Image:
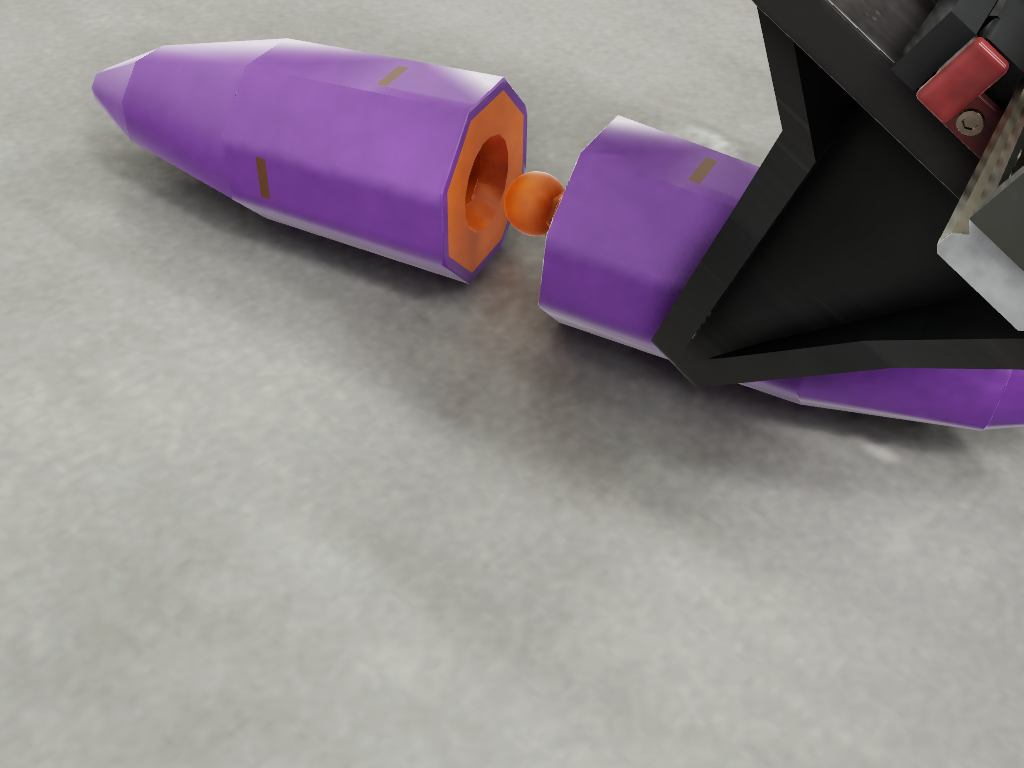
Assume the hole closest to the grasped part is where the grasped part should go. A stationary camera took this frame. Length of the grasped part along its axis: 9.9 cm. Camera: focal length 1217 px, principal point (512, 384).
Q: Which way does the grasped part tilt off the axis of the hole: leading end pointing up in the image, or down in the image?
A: Up

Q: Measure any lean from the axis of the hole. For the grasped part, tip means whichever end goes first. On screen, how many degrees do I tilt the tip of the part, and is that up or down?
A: 4°, down

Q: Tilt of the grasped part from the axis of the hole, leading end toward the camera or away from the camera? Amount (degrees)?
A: 0 degrees

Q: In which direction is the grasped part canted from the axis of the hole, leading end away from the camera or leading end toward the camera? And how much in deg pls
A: 0 degrees

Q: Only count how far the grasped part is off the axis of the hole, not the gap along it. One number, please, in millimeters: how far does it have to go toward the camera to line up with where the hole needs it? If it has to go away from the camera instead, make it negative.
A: -1.5 mm

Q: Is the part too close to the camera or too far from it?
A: Too close

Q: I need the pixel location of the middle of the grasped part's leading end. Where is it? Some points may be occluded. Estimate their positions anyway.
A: (507, 193)

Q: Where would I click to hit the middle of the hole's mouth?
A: (486, 183)

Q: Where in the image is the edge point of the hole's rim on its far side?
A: (503, 187)

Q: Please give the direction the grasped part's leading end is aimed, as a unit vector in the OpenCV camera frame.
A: [-0.88, -0.36, 0.30]

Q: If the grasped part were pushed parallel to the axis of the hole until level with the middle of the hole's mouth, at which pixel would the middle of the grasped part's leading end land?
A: (482, 187)

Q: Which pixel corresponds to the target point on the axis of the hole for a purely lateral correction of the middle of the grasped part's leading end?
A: (512, 189)

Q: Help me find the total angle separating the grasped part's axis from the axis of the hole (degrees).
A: 4 degrees
